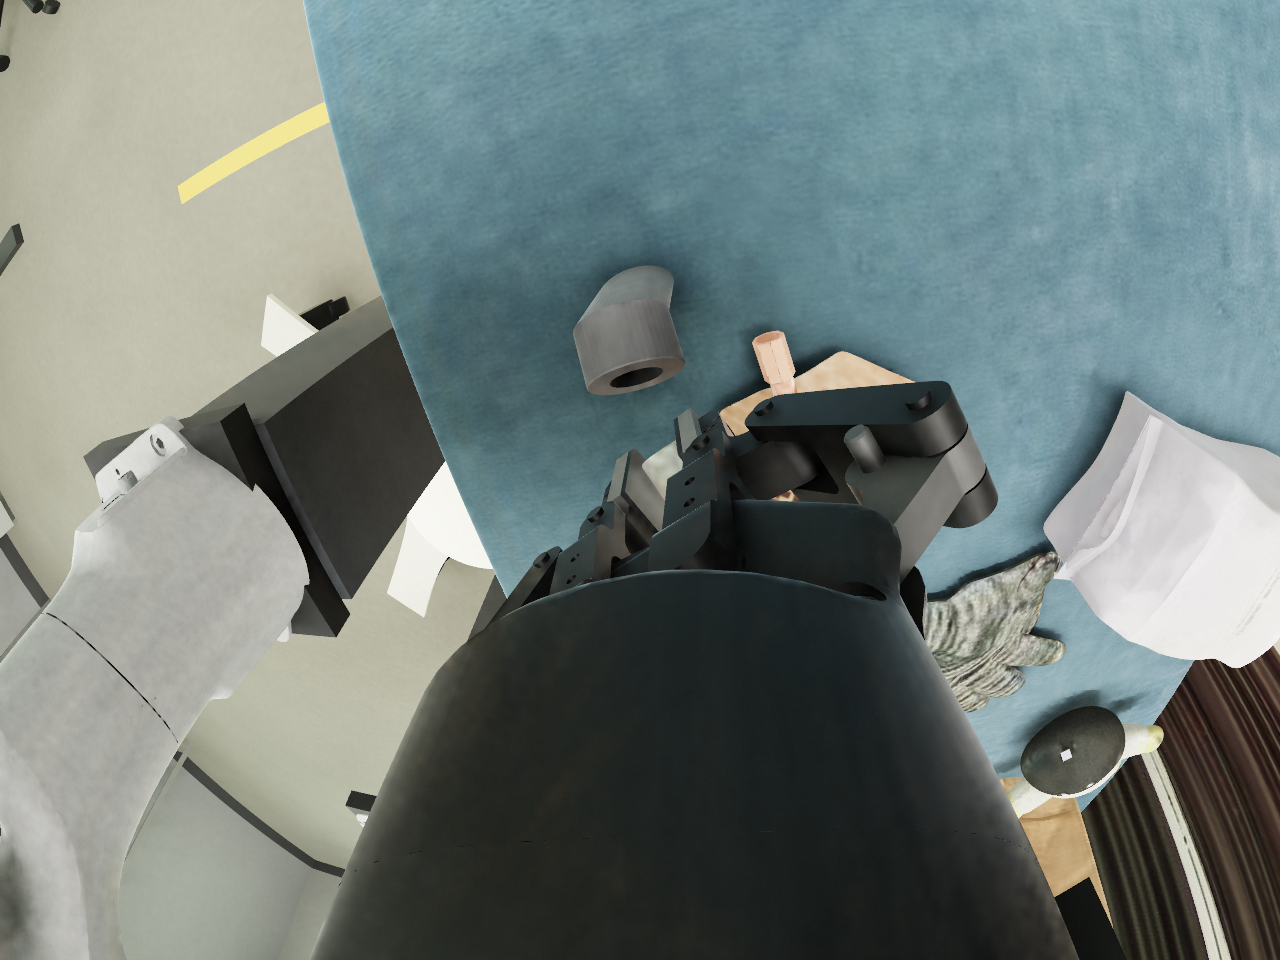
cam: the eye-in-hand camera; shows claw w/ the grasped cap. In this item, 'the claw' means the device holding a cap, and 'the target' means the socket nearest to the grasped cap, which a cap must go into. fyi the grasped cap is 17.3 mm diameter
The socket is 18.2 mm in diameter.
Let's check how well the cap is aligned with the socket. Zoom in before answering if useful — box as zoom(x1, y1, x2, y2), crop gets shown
zoom(540, 350, 720, 530)
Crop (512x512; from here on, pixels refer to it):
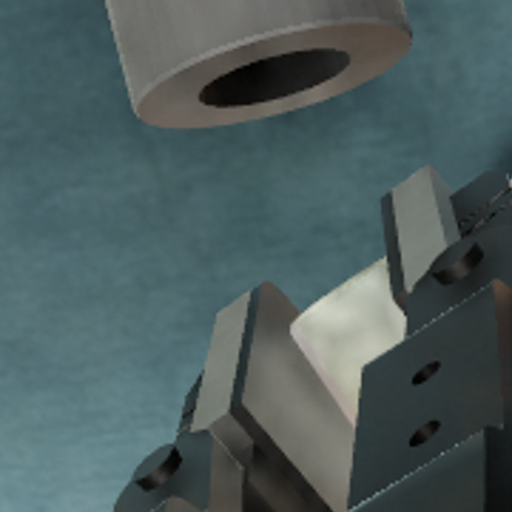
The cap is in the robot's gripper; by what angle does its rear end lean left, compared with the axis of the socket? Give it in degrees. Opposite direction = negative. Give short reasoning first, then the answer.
Leading end at (349, 284)
10 mm back along its center line: (399, 358)
If it were straight, that would be at (373, 369)
The difference has a component of 28.1 px right
At about 8.85 px/mm, that's 28.1 / 8.85 = 3.2 mm
Its rear end leans asin(3.2 / 10) = 19° that way, so its leading end points left
Answer: -19
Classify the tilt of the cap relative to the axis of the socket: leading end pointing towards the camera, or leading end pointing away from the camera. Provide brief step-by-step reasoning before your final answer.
If it were straight, the cap would be seen about 82° from end-on
It's seen about 86° from end-on
Its rear end leans 86 - 82 = 4° away from the camera, so its leading end points towards the camera
Answer: Towards
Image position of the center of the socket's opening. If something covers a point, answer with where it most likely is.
(274, 78)
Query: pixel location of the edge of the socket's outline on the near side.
(268, 57)
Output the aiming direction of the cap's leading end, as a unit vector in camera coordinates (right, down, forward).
[-0.55, -0.83, 0.05]
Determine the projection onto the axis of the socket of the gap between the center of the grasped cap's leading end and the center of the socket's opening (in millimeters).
25.6
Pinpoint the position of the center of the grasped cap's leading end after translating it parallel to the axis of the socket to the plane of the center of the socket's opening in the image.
(291, 74)
